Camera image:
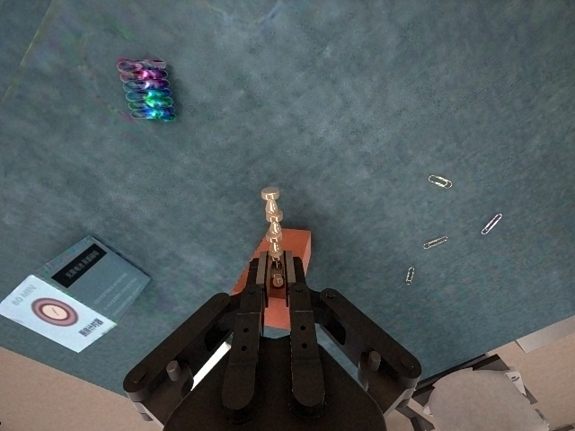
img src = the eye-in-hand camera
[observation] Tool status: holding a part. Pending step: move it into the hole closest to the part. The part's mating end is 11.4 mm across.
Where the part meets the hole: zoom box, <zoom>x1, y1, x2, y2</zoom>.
<zoom>220, 220, 320, 320</zoom>
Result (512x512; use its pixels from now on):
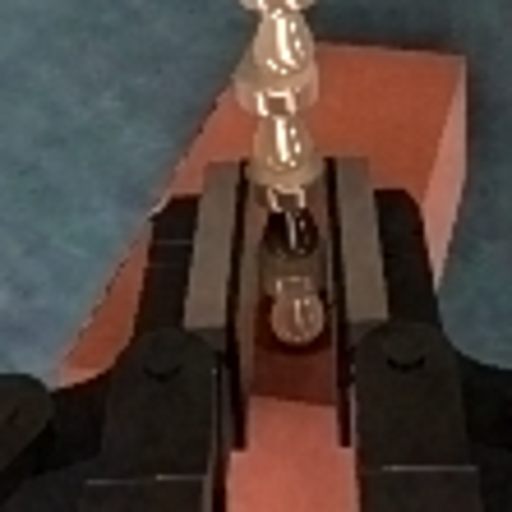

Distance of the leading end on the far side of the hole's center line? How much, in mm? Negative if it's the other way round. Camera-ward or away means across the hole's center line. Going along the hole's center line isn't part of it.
-2.8

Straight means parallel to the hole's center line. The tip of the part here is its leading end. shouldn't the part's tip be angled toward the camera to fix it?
yes

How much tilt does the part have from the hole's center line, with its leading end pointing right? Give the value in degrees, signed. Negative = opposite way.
0
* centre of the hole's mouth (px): (299, 318)
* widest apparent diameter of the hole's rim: 97 px
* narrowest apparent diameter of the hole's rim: 68 px
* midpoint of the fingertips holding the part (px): (289, 235)
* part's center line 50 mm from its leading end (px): (277, 64)
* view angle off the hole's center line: 47 degrees
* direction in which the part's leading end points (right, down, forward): [0.04, 0.88, 0.48]

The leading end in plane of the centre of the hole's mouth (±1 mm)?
yes
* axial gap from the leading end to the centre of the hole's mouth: 0.2 mm
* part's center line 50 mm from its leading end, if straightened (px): (279, 58)
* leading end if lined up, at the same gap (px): (299, 317)
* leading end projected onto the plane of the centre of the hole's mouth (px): (298, 331)
